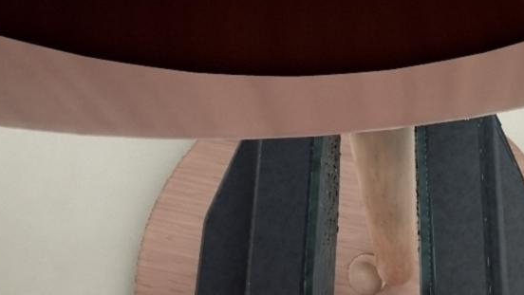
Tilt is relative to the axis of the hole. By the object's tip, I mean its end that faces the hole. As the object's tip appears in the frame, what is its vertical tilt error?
Tip tilted up
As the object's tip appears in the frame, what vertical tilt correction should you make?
Tip tilted down
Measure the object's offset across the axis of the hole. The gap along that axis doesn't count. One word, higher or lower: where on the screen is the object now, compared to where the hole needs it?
higher
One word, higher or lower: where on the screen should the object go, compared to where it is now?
lower
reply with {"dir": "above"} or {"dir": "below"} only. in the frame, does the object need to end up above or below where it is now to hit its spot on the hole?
{"dir": "below"}
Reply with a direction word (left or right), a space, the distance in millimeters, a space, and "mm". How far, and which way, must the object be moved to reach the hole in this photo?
left 8 mm
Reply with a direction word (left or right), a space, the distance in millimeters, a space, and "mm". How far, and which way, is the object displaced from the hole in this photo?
right 8 mm
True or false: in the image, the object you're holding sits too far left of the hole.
False
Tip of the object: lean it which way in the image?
Left
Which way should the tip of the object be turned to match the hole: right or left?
Left
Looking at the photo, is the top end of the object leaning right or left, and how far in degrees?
Left, 12°
